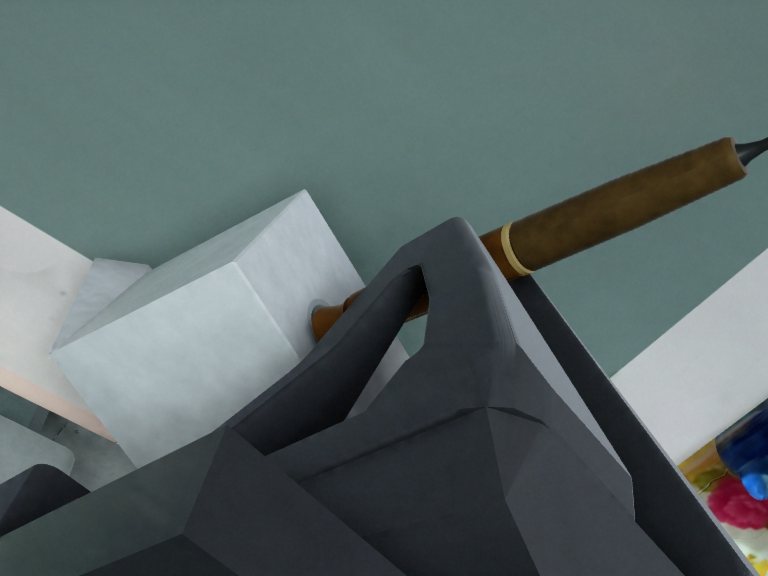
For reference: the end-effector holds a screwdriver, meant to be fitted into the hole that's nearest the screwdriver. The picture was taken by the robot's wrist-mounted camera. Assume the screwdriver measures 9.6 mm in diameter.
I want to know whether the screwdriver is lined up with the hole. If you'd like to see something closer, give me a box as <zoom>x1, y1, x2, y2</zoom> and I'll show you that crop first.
<zoom>240, 280, 350, 390</zoom>
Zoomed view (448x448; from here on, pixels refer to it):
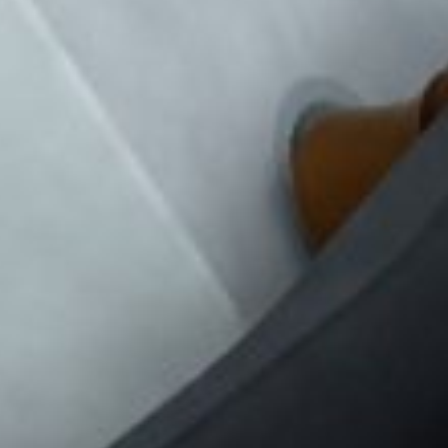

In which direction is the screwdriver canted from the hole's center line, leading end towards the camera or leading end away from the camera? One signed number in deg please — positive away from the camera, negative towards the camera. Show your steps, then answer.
If it were straight, the screwdriver would be seen about 60° from end-on
It's seen about 48° from end-on
Its rear end leans 60 - 48 = 12° towards the camera, so its leading end points away from the camera
=> 12

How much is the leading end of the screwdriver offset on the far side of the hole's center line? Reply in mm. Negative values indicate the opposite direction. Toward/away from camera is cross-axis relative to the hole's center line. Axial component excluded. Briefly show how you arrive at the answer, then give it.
Leading end at (356, 200), hole at (354, 197)
Gap along the axis ≈ 4.7 mm
Pushed straight in, it lands at (283, 231)
Its miss has a component of 79.5 px towards the camera
Scale that way ≈ 9.71 px/mm
Offset = 79.5 / 9.71 = 8.2 mm
=> -8.2
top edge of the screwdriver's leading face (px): (319, 113)
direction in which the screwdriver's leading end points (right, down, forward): [-0.73, 0.32, 0.60]
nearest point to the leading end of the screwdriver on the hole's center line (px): (425, 166)
